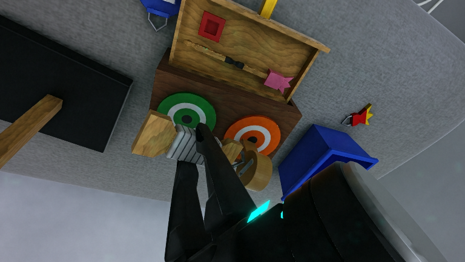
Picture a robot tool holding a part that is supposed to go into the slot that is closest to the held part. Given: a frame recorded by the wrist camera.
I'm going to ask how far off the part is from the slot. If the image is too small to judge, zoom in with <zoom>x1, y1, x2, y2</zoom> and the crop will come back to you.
<zoom>170, 100, 280, 210</zoom>
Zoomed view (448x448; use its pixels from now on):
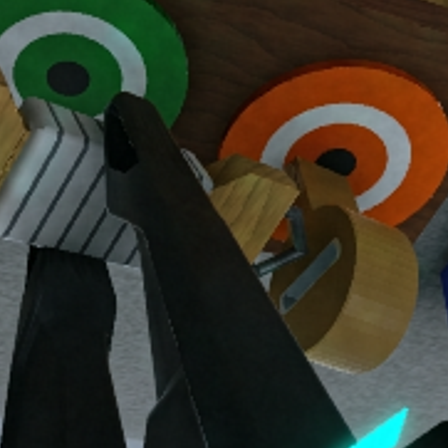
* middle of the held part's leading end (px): x=306, y=251
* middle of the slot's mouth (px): x=308, y=277
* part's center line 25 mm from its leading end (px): x=222, y=226
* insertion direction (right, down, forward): [0.84, 0.36, 0.40]
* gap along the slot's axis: 2.3 mm
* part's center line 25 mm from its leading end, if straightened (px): x=211, y=216
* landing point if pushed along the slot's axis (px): x=314, y=254
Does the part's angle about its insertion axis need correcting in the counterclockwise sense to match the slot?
No.
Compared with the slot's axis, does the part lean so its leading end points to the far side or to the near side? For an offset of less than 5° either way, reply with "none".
far side
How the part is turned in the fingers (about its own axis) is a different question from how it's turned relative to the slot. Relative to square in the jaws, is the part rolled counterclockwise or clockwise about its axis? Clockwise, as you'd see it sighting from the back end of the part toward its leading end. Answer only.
counterclockwise
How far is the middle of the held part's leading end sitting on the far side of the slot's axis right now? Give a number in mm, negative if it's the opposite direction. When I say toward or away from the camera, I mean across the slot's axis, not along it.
0.8
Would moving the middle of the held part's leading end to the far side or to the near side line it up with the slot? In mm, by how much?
0.8 mm to the near side
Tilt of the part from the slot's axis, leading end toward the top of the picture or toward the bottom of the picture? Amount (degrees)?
3° up
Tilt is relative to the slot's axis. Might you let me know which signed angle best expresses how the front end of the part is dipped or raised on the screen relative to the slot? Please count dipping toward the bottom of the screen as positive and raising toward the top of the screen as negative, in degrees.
-3°
